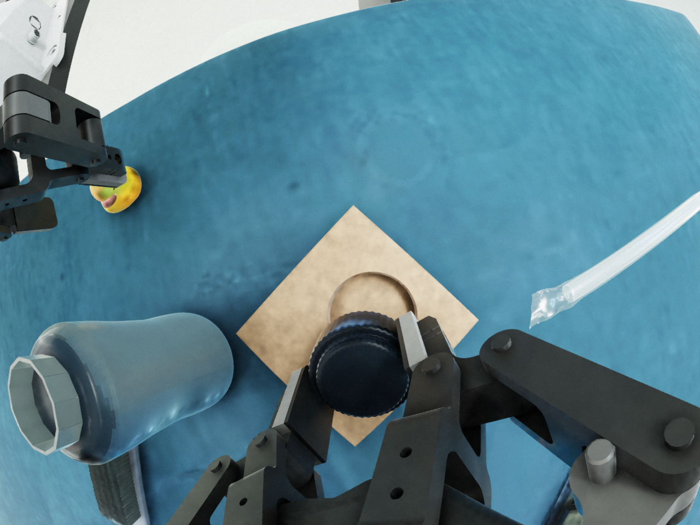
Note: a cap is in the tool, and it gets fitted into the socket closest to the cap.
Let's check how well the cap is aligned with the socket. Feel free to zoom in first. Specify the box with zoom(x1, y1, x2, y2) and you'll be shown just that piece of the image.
zoom(260, 240, 540, 520)
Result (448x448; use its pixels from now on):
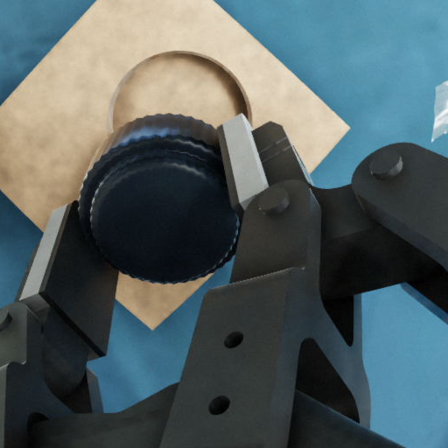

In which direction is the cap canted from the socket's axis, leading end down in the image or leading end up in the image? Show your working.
Leading end at (167, 187)
20 mm back along its center line: (163, 227)
If it were straight, that would be at (164, 202)
The difference has a component of 26.1 px down in the image
At about 4.28 px/mm, that's 26.1 / 4.28 = 6.1 mm
Its rear end leans asin(6.1 / 20) = 18° that way, so its leading end points up in the image
Answer: up

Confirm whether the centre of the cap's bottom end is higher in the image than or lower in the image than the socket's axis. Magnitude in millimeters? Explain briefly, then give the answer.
Leading end at (167, 187), socket at (179, 123)
Gap along the axis ≈ 18.3 mm
Pushed straight in, it lands at (170, 176)
Its miss has a component of 52.4 px down in the image
Scale that way ≈ 3.39 px/mm
Offset = 52.4 / 3.39 = 15.5 mm
Answer: lower, 15.5 mm

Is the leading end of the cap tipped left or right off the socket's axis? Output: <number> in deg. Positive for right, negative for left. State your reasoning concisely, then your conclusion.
Leading end at (167, 187)
20 mm back along its center line: (163, 227)
If it were straight, that would be at (164, 202)
The difference has a component of 1.0 px left
At about 4.46 px/mm, that's 1.0 / 4.46 = 0.2 mm
Its rear end leans asin(0.2 / 20) = 1° that way, so its leading end points right
Answer: 1
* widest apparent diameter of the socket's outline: 146 px
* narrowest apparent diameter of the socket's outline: 144 px
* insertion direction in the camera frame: [0.08, 0.10, 0.99]
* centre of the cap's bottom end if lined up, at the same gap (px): (178, 128)
